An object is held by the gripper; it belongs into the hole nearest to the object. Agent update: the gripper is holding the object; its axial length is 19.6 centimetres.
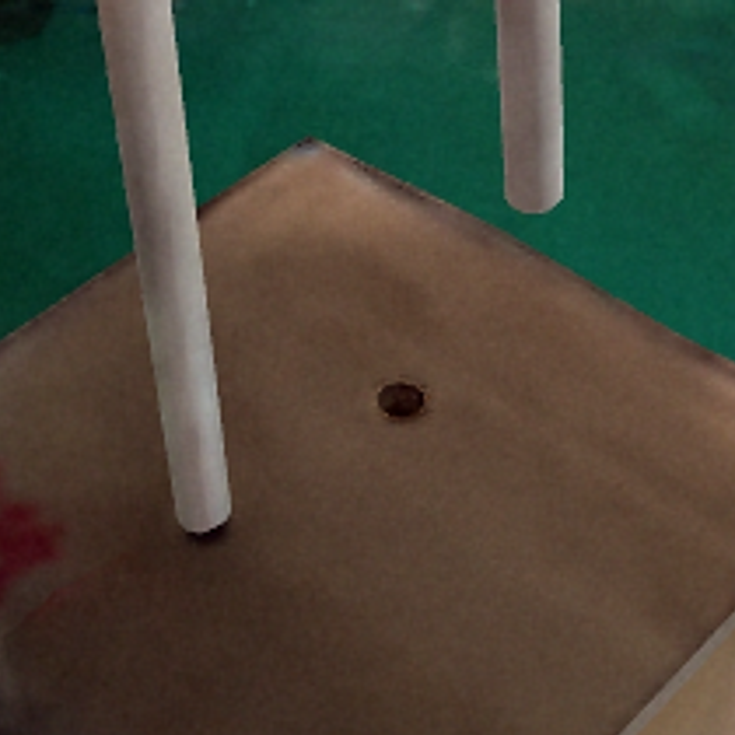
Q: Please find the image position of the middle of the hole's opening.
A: (400, 399)
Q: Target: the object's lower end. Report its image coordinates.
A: (534, 201)
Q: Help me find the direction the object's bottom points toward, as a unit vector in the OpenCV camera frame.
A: [0.16, 0.67, 0.72]
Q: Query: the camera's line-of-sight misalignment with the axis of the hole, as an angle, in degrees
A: 45
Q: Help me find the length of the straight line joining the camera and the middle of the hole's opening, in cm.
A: 14.8 cm
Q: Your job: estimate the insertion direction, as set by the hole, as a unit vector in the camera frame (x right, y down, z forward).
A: [0.03, 0.65, 0.76]
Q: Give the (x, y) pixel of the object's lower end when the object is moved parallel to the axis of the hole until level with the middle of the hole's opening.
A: (509, 390)
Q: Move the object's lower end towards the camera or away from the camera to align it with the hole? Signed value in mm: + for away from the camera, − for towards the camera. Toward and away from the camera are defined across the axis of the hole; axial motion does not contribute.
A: -2.4
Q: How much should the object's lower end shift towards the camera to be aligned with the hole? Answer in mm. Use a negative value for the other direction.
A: 2.4
